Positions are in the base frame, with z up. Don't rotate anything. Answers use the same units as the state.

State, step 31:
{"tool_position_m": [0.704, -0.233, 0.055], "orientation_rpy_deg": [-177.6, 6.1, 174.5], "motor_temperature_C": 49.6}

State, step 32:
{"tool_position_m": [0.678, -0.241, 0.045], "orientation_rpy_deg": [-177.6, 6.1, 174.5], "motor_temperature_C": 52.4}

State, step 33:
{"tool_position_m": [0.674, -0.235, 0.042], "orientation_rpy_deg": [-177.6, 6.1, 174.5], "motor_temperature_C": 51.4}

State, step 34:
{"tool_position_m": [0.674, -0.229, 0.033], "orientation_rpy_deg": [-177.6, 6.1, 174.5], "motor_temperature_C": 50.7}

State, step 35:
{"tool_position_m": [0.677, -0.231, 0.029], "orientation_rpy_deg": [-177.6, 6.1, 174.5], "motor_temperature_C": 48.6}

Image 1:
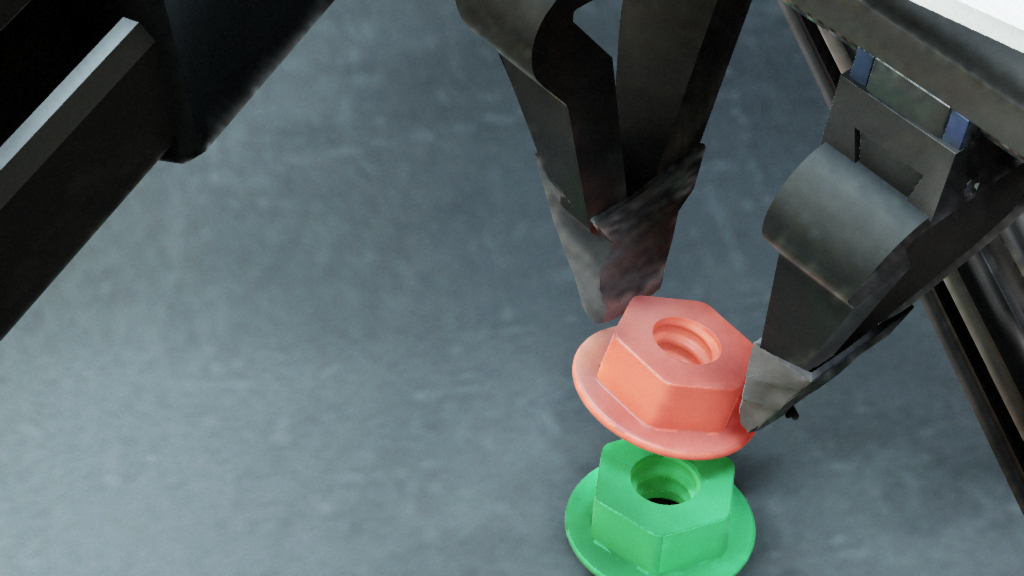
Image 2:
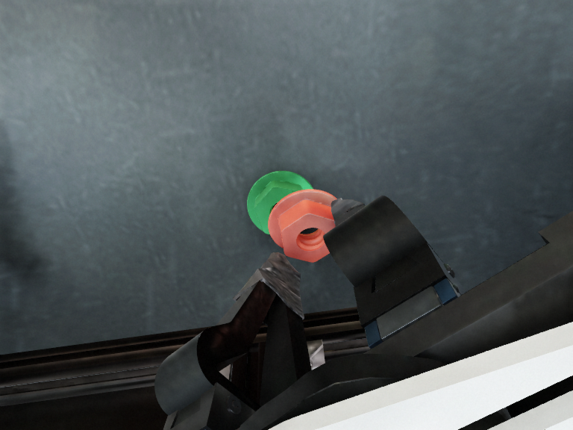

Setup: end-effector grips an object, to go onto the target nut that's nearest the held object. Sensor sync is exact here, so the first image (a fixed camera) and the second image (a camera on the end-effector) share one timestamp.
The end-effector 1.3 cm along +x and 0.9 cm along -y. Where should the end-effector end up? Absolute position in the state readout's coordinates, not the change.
[0.690, -0.240, 0.029]
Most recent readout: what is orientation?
[-177.6, 6.1, 174.5]
